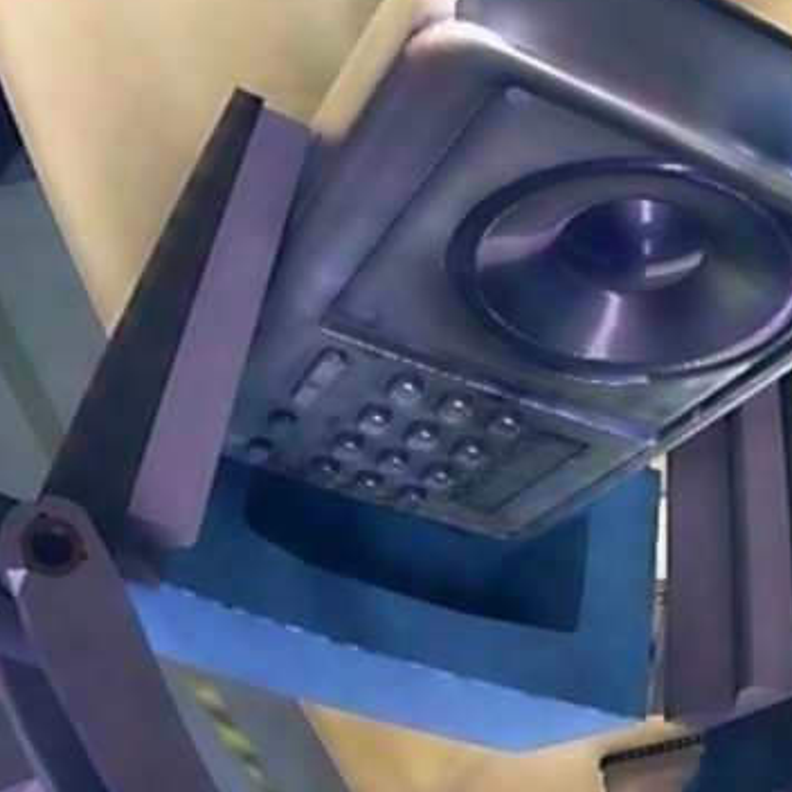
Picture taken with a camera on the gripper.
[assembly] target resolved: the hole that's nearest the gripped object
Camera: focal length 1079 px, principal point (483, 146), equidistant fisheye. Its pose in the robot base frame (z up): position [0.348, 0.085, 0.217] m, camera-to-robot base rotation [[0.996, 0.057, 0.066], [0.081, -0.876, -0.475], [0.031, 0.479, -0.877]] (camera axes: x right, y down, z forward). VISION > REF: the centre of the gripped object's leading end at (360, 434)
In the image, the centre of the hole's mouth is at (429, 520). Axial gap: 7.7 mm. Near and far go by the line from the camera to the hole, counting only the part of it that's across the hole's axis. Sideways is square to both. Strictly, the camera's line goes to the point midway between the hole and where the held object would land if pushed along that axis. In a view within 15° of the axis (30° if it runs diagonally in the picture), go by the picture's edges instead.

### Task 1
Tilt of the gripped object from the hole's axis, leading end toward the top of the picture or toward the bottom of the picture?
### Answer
down
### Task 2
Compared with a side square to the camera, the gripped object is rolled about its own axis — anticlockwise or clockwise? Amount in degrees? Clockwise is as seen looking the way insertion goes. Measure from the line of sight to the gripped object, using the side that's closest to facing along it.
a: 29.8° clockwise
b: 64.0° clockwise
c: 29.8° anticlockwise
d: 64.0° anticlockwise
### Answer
c
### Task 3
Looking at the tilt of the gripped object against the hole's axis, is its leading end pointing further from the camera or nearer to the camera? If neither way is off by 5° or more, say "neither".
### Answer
neither
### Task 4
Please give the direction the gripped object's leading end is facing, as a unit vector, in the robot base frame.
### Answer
[-0.38, -0.86, -0.34]
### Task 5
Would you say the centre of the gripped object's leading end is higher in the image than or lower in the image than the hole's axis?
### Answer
higher
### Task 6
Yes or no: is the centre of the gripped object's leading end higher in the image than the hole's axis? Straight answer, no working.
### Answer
yes
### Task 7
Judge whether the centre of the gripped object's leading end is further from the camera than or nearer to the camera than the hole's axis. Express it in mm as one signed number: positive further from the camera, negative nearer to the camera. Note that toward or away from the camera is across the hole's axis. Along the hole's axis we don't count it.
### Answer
-5.1
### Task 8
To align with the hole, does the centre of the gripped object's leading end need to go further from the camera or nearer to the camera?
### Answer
further
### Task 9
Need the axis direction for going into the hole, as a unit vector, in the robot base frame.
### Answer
[-0.40, -0.85, -0.34]
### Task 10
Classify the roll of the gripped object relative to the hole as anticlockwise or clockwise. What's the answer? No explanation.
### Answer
anticlockwise
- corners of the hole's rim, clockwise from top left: (277, 381), (592, 498), (578, 645), (234, 538)
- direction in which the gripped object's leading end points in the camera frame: [-0.45, 0.58, 0.68]
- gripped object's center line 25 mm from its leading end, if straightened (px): (417, 382)
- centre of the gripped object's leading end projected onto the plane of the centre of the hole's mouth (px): (344, 448)
